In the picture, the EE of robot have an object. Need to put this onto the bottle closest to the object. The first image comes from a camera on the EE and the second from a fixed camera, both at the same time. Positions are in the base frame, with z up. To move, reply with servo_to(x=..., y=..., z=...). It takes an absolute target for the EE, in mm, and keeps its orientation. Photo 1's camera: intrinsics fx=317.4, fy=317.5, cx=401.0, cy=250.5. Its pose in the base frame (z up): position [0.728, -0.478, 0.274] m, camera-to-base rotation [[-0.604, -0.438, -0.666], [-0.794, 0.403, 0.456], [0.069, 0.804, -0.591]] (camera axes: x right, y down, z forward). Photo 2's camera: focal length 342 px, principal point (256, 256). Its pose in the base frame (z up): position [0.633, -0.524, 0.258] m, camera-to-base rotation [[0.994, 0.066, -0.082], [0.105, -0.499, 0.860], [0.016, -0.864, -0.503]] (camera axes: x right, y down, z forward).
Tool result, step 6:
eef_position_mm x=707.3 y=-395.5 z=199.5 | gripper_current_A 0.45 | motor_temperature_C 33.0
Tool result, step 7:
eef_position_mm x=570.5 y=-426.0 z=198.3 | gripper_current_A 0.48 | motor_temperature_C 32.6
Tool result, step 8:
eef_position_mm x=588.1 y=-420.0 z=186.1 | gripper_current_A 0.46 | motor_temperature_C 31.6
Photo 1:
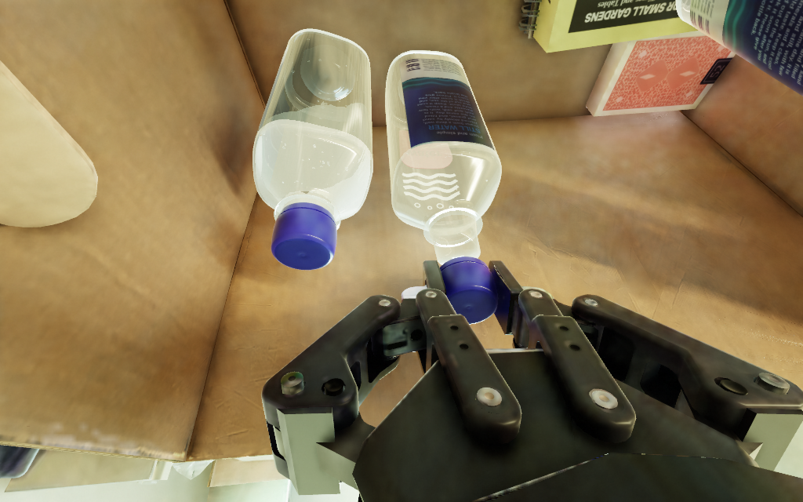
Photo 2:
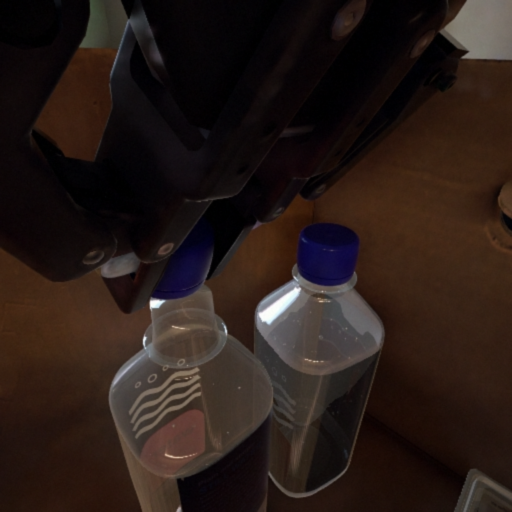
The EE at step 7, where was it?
x=570.5 y=-426.0 z=198.3
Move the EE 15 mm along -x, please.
servo_to(x=573.1, y=-420.0, z=186.1)
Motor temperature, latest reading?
31.6 C
